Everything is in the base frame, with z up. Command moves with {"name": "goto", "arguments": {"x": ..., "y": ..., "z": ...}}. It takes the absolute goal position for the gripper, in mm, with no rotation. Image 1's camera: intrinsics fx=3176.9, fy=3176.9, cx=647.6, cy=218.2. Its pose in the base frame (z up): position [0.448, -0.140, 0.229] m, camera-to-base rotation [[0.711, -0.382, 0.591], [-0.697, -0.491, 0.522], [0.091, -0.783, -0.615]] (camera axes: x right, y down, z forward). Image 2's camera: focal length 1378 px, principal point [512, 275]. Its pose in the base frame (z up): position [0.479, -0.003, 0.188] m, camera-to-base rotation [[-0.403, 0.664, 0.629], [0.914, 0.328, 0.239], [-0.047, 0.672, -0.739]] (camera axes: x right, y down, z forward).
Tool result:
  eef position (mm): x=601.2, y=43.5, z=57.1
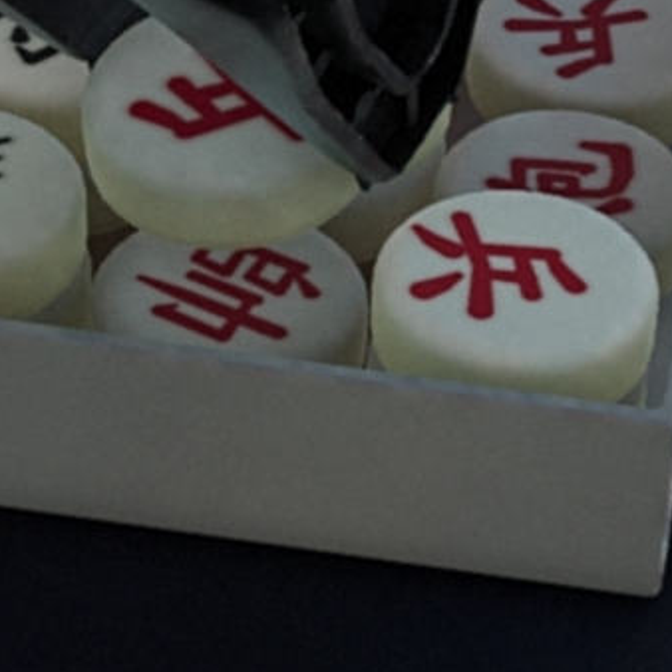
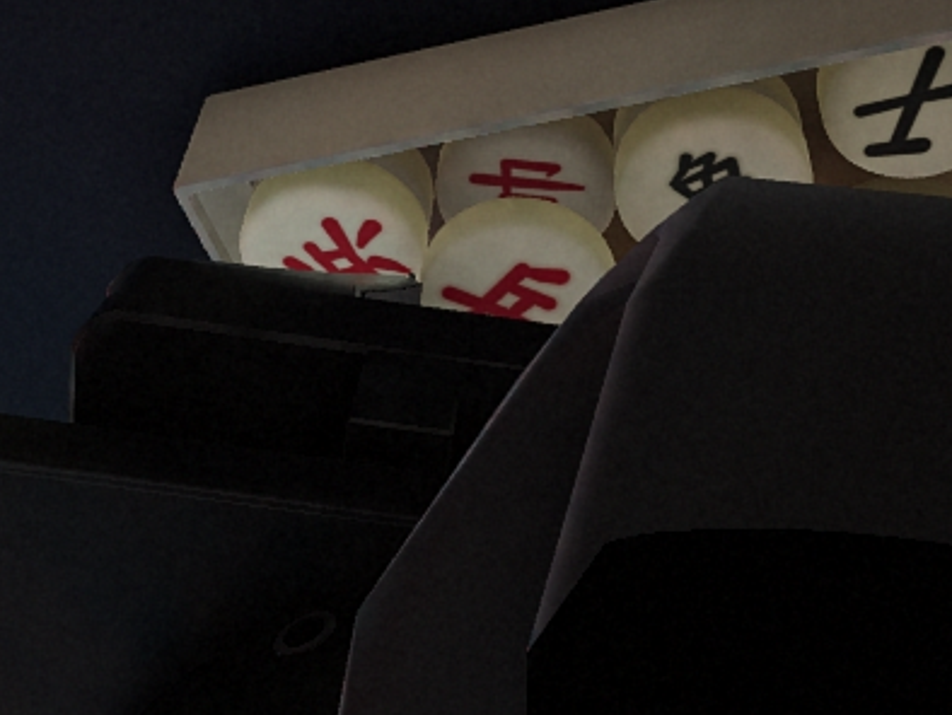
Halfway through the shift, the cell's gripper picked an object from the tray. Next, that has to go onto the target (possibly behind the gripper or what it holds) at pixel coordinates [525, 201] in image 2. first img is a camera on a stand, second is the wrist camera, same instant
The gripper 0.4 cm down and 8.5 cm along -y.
{"name": "goto", "arguments": {"x": 601.2, "y": -41.5, "z": 53.1}}
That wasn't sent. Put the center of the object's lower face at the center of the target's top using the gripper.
{"name": "goto", "arguments": {"x": 601.0, "y": 43.7, "z": 41.6}}
